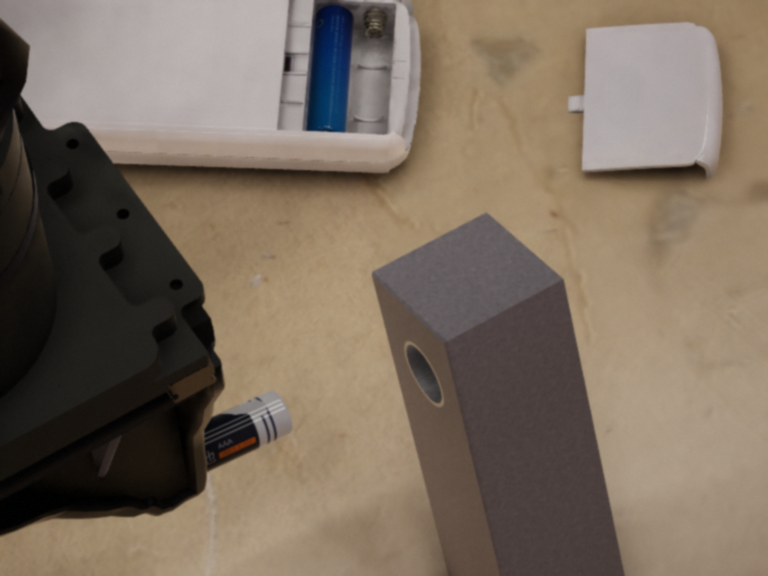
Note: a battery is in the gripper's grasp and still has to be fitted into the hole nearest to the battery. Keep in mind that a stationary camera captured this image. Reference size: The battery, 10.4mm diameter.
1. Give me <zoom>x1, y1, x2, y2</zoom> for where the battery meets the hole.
<zoom>120, 166, 530, 576</zoom>
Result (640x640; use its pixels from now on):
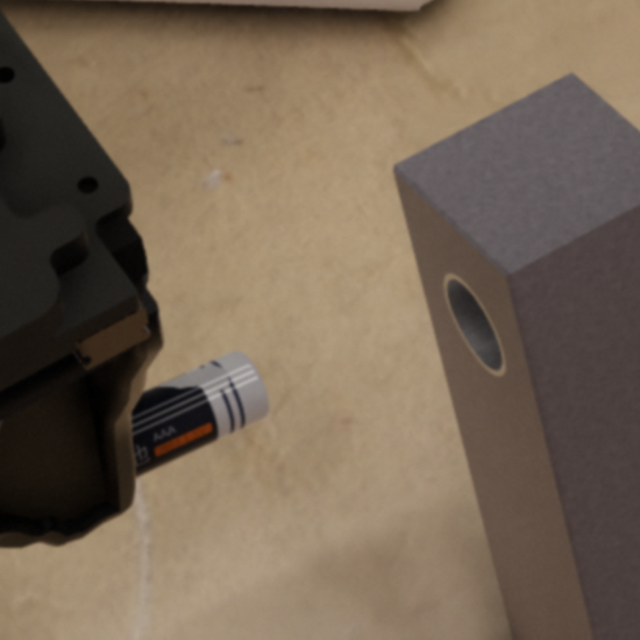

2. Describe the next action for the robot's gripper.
Swing the battery's back end 3° toward the bottom of the picture and 4° further from the camera, pivoting on its leading end. Shift the battery 7 mm toward the bottom of the picture. Then slide it straight in.

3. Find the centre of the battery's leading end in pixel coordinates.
x=253, y=382

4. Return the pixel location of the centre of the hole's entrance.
x=474, y=324

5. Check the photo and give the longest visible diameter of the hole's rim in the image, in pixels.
102 px

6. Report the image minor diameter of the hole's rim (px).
29 px

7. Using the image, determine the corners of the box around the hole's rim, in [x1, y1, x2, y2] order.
[447, 279, 501, 370]

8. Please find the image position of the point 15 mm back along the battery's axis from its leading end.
x=159, y=425

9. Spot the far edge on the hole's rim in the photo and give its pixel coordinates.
x=461, y=331

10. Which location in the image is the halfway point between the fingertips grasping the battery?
x=19, y=503

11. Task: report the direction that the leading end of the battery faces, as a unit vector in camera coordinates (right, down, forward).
[0.85, -0.38, 0.35]

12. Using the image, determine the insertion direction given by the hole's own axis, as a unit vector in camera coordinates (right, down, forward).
[0.85, -0.44, 0.29]

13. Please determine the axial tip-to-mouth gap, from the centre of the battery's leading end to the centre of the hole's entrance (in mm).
32 mm

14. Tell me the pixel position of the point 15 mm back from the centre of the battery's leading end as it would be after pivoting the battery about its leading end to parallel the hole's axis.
x=160, y=432

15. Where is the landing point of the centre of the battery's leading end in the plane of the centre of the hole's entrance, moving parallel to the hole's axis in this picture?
x=450, y=278
